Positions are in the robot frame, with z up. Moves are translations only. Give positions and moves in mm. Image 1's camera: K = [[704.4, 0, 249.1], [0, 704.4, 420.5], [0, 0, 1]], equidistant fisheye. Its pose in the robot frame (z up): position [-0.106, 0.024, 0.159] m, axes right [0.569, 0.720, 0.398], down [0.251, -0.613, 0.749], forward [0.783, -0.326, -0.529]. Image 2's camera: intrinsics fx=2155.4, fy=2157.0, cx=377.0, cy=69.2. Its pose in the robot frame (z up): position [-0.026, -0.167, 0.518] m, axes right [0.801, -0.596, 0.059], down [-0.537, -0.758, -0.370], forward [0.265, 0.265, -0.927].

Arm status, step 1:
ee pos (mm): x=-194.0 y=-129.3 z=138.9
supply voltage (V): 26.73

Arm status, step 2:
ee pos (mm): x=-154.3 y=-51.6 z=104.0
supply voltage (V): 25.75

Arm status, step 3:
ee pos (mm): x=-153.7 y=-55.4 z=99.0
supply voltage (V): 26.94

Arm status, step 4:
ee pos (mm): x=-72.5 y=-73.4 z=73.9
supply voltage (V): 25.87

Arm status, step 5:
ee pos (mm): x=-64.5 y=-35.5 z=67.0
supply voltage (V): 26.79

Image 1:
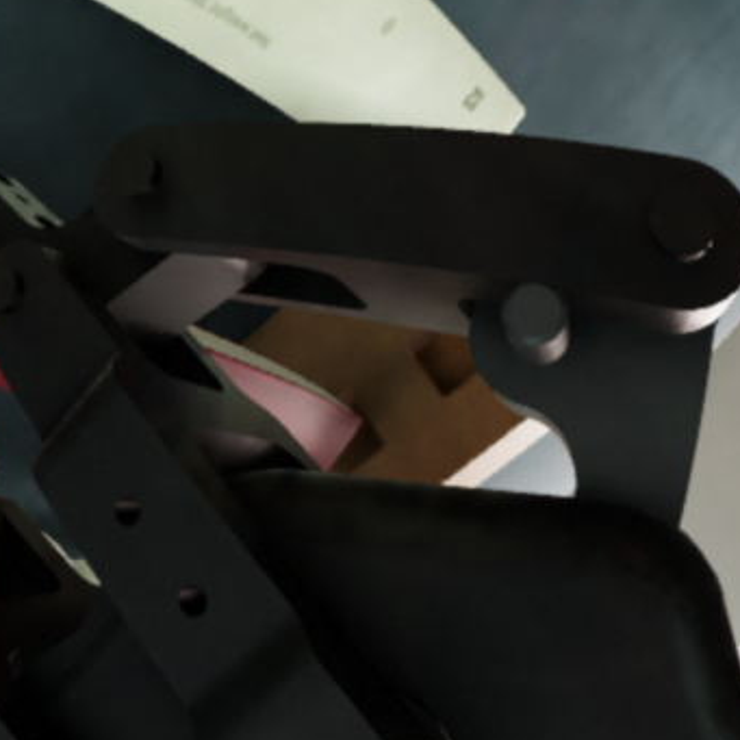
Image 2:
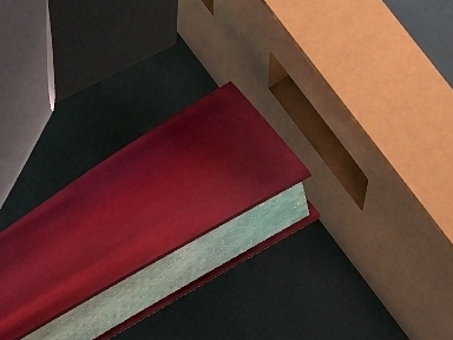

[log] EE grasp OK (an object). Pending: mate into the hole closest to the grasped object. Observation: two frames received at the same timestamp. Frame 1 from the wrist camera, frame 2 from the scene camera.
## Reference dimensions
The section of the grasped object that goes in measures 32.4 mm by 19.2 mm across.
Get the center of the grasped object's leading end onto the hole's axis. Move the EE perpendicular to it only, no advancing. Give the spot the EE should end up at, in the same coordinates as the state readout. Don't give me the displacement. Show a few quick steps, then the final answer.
Now at x=-64.5 y=-35.5 z=67.0
Move by x=0.0 y=-1.6 z=-2.2
x: -64.5 + 0.0 = -64.5
y: -35.5 - 1.6 = -37.1
z: 67.0 - 2.2 = 64.8
Answer: x=-64.5 y=-37.1 z=64.8
